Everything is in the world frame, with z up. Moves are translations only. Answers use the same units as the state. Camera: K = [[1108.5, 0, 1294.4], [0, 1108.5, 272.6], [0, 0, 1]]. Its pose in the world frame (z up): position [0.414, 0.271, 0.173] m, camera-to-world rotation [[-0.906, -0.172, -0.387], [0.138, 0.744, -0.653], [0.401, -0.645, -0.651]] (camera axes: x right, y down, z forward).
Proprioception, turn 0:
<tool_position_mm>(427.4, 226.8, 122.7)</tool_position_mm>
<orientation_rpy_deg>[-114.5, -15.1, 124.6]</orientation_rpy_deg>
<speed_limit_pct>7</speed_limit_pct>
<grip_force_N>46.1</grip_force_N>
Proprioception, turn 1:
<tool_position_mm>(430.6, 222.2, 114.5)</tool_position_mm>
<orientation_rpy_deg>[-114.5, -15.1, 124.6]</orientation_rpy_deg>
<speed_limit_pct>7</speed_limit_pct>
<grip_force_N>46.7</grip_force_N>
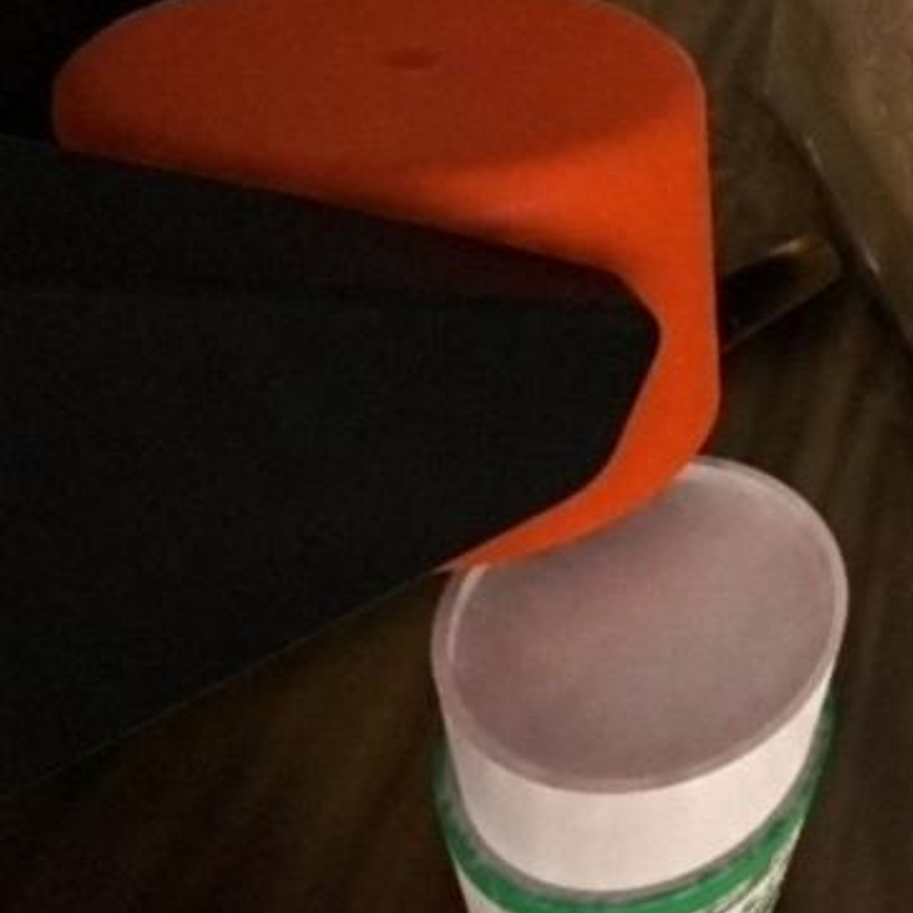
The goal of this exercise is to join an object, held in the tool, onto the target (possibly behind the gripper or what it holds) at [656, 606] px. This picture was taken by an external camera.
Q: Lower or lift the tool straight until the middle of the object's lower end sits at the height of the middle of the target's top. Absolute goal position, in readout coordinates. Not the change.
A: (430.6, 222.2, 107.2)
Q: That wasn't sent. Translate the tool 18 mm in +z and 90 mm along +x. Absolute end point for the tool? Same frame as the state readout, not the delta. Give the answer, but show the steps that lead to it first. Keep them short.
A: Now at (430.6, 222.2, 114.5)
Move by (90.0, 0.0, 18.0)
x: 430.6 + 90.0 = 520.6
y: 222.2 + 0.0 = 222.2
z: 114.5 + 18.0 = 132.5
Answer: (520.6, 222.2, 132.5)
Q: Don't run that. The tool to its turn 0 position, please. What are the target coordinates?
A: (427.4, 226.8, 122.7)
